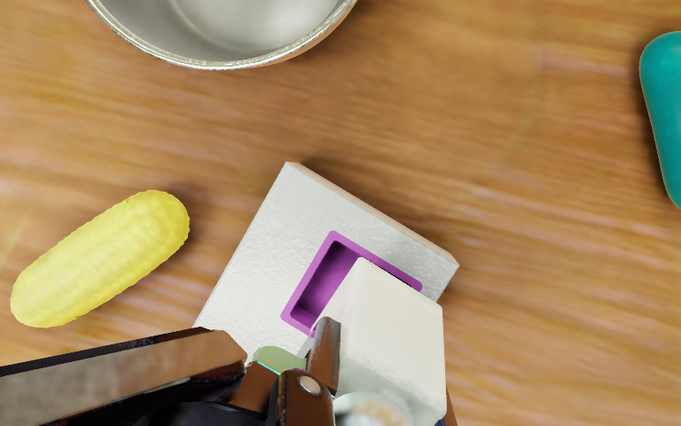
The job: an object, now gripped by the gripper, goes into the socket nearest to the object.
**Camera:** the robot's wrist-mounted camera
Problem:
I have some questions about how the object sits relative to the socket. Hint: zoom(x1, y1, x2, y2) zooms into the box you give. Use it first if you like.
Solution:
zoom(270, 156, 540, 426)
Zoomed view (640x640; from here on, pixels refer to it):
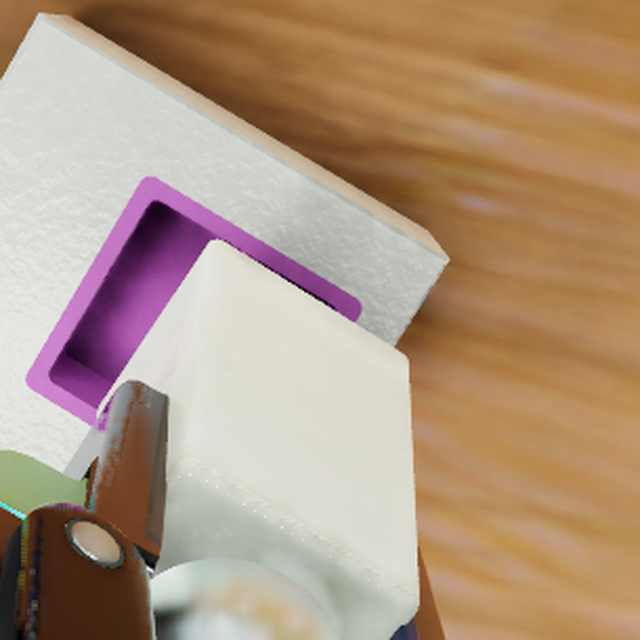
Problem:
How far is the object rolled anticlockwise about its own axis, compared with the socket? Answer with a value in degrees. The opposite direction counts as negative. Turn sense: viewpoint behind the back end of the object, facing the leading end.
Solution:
-2
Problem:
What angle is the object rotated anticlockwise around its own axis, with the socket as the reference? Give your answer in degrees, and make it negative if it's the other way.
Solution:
-2
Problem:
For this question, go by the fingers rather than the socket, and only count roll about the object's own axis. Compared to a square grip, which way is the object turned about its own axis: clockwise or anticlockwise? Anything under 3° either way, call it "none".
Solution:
none
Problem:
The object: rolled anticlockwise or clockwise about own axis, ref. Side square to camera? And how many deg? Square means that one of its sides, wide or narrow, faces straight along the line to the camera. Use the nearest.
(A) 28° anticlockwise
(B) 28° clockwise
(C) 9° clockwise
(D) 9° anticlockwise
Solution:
B
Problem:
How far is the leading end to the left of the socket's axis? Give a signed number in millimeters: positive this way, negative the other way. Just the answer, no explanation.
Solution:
-10.3
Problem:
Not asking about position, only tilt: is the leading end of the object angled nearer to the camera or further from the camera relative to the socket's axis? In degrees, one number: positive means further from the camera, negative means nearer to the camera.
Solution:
-9
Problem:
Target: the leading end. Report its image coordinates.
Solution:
(250, 384)
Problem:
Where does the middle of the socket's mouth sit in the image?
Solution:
(190, 344)
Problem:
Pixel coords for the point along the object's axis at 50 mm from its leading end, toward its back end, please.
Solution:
(232, 593)
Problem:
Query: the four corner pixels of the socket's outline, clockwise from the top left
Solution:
(152, 196), (341, 310), (228, 490), (44, 377)
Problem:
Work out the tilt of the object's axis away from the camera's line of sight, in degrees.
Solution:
26°
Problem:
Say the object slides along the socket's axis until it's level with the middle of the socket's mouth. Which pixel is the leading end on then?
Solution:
(252, 355)
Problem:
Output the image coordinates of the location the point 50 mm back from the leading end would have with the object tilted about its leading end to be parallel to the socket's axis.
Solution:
(239, 527)
